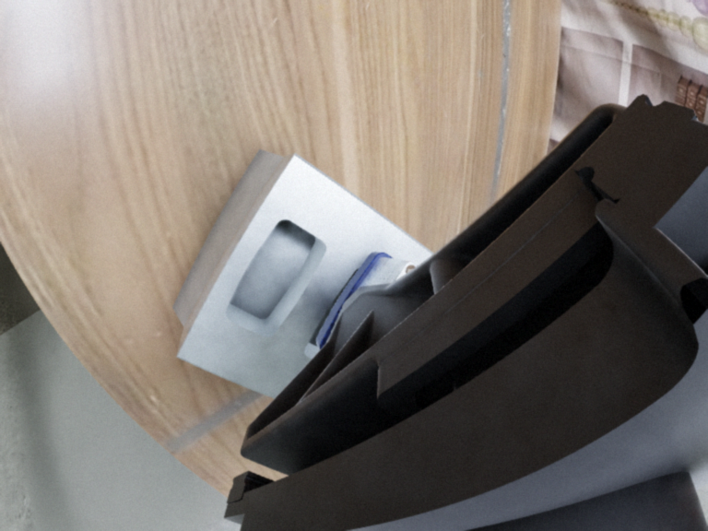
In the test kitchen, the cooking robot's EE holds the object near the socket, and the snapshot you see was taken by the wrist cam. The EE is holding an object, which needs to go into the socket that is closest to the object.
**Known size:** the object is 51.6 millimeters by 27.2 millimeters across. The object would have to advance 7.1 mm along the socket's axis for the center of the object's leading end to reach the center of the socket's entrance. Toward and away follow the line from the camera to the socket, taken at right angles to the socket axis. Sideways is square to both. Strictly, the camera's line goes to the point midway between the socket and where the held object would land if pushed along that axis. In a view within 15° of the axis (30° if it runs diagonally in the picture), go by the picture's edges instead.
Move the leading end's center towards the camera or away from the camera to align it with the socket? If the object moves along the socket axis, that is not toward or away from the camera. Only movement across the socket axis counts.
Away
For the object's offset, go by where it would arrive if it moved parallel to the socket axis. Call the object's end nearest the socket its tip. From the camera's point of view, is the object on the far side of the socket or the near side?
The near side
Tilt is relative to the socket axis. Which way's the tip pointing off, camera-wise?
Away from the camera.
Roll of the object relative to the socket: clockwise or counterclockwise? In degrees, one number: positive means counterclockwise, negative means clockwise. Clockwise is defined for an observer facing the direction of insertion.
-2
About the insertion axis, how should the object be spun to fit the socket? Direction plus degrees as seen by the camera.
CCW 2°
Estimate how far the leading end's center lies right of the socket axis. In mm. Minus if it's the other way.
8.6
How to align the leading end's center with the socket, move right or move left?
Left
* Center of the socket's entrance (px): (350, 321)
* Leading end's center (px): (363, 308)
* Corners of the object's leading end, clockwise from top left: (369, 247), (412, 277), (356, 366), (310, 340)
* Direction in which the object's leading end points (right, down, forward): [-0.28, -0.08, 0.96]
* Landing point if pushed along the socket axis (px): (357, 303)
